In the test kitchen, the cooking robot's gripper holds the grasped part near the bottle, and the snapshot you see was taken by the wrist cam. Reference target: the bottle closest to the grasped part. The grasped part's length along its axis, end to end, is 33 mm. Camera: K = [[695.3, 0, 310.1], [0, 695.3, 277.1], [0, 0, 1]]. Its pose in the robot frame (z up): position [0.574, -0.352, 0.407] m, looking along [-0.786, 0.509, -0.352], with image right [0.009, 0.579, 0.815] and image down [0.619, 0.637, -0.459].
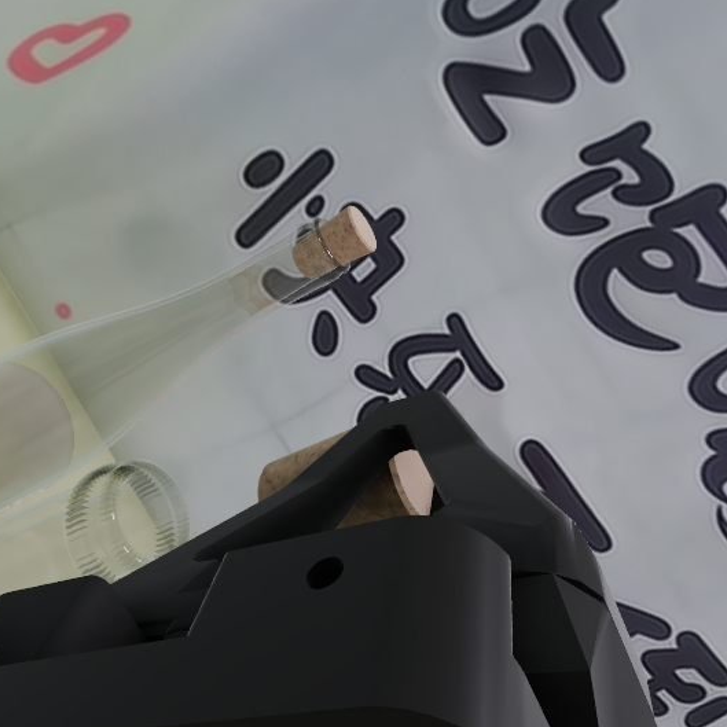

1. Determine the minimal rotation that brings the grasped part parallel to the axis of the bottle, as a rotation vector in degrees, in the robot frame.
[4, -6, 0]

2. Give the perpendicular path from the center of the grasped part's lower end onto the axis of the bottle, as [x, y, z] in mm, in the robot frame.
[-7.4, -4.9, 0.0]

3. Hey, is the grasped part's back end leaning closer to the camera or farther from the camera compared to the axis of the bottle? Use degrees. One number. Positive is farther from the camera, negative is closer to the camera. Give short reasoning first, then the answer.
If it were straight, the grasped part would be seen about 59° from end-on
It's seen about 58° from end-on
Its back end leans 59 - 58 = 1° closer to the camera, so its leading end points farther from the camera
=> -1

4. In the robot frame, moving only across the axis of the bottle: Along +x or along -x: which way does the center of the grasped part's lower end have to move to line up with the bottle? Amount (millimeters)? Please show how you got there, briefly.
Move down in the image ≈ -8.8 mm, along [0.74, 0.67, 0.00]
Move farther from the camera ≈ 1.4 mm, along [-0.67, 0.74, 0.00]
x: -8.8 × 0.74 + 1.4 × -0.67 = -7.4 mm
=> -x, 7.4 mm

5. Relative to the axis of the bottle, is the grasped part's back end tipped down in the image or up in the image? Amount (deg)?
Down, 7 degrees

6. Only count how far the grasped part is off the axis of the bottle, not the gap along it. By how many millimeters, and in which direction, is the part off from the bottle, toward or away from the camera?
1.4 mm toward the camera

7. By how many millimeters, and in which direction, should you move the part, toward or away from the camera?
1.4 mm away from the camera

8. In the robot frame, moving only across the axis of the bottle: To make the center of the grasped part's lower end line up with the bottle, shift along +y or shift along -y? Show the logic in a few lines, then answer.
Move down in the image ≈ -8.8 mm, along [0.74, 0.67, 0.00]
Move farther from the camera ≈ 1.4 mm, along [-0.67, 0.74, 0.00]
y: -8.8 × 0.67 + 1.4 × 0.74 = -4.9 mm
=> -y
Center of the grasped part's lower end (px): (277, 501)
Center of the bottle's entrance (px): (154, 513)
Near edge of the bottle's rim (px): (124, 525)
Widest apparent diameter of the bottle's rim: 94 px
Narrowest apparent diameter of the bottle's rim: 61 px
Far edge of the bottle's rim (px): (181, 502)
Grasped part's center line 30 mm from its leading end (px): (400, 468)
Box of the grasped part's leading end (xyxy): [255, 462, 298, 541]
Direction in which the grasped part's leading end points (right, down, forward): [-0.85, 0.35, 0.40]
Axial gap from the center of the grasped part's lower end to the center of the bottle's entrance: 33.9 mm
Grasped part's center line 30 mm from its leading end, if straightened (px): (394, 450)
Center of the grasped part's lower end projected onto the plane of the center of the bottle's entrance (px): (163, 550)
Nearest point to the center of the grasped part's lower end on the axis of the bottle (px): (265, 462)
